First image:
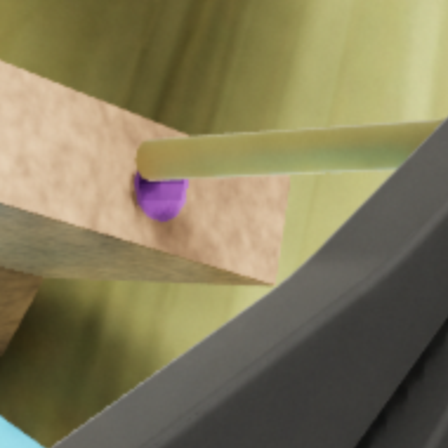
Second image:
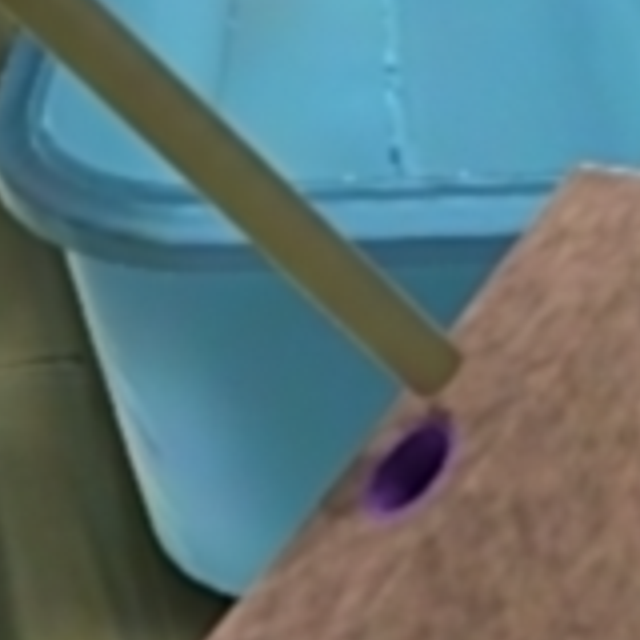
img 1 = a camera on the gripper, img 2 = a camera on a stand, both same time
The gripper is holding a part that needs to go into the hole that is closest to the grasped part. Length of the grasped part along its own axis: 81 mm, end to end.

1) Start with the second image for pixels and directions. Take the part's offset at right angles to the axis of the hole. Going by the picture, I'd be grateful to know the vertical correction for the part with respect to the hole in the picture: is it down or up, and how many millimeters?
Down, 6.3 mm
